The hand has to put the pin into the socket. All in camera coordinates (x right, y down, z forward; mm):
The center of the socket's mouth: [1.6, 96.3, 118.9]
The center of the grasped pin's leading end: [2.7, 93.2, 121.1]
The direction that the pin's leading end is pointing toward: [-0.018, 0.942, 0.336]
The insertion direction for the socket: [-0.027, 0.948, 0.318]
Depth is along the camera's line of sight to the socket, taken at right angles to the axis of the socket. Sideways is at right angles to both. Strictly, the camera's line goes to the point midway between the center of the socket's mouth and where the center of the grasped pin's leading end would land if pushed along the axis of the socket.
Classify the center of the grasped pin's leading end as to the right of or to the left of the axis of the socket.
right

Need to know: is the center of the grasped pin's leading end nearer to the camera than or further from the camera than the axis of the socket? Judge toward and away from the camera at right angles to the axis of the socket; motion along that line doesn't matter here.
further

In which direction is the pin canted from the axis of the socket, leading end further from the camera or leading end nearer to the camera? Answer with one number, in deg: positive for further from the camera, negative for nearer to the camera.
1

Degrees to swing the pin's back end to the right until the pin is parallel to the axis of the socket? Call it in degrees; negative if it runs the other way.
0
